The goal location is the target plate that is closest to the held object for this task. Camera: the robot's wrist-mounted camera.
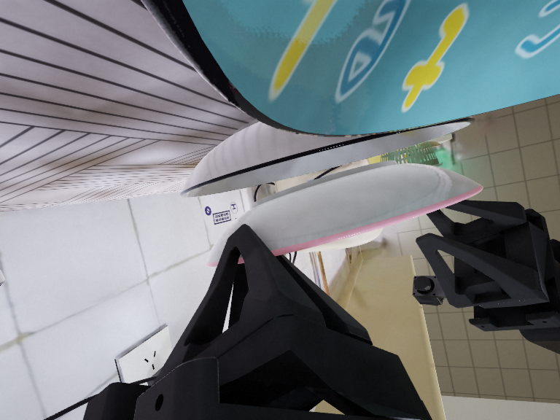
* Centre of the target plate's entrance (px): (316, 165)
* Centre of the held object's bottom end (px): (319, 186)
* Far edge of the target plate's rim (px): (317, 170)
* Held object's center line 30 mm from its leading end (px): (330, 223)
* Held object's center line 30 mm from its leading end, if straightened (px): (328, 223)
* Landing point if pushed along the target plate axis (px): (315, 166)

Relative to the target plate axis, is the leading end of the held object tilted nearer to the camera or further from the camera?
Further

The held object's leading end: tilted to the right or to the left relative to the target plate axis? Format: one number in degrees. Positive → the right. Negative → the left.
-4
